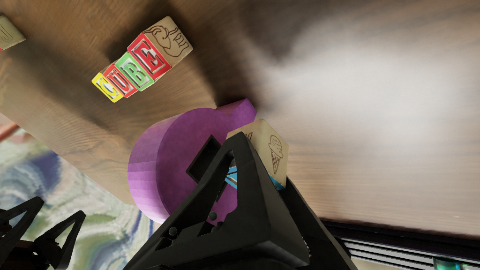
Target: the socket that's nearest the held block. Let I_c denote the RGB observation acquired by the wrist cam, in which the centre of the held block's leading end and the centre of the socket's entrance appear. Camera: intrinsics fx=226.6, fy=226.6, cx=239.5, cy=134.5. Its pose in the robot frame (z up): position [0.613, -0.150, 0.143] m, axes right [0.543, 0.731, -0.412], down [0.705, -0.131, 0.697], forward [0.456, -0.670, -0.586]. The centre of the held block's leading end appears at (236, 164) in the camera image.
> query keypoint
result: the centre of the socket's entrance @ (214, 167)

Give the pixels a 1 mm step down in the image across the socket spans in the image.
1.4

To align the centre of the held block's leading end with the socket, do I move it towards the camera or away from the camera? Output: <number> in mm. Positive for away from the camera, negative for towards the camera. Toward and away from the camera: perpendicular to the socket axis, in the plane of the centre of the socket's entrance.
+1

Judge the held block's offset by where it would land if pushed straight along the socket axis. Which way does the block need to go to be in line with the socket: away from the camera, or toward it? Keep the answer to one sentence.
It needs to go away from the camera.

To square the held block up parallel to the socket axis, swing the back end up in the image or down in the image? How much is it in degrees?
down, 10 deg

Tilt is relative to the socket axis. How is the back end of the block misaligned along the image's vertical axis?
Tilted up

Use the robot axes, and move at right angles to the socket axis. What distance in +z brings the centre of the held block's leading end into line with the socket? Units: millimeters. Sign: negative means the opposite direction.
0

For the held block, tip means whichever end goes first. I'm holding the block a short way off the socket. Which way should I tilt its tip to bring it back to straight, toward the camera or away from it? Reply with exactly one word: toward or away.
away

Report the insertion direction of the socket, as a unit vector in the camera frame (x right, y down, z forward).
[-0.73, 0.13, 0.67]

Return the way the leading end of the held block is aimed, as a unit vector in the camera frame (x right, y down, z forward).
[-0.74, 0.30, 0.60]

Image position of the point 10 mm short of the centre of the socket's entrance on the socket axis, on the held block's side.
(223, 167)

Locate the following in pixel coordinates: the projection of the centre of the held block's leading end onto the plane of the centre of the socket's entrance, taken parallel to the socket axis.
(212, 166)

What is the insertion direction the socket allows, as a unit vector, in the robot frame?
[0.00, -1.00, 0.00]

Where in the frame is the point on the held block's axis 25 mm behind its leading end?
(268, 154)

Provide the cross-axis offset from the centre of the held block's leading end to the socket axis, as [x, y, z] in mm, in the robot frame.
[2.0, 0.0, 0.0]

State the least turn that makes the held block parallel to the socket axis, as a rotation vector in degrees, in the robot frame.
[9, 0, -4]

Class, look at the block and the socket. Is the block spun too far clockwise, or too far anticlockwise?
anticlockwise

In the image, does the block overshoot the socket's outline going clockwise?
No.

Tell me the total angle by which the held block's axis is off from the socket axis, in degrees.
10 deg
